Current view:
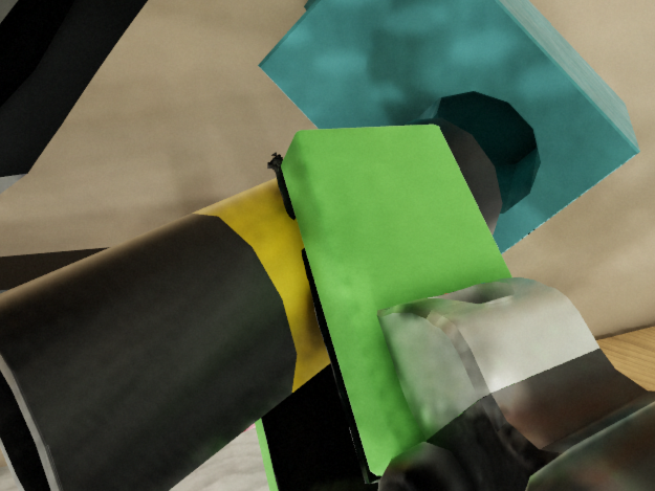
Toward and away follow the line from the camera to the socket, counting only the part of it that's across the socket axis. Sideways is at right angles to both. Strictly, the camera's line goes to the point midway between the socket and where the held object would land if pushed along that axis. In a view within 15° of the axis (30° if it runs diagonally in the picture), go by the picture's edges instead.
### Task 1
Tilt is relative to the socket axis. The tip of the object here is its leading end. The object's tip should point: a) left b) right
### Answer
a

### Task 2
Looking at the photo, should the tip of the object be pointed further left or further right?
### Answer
It should be pointed further left.

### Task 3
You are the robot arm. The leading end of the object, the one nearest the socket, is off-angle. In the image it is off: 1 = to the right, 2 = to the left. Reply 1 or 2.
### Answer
1

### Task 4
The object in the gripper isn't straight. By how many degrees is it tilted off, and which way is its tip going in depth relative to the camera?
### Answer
12°, tip toward the camera

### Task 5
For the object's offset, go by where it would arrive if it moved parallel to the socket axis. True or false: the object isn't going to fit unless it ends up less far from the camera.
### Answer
True

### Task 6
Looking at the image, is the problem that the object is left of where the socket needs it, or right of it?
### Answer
It's left of it.
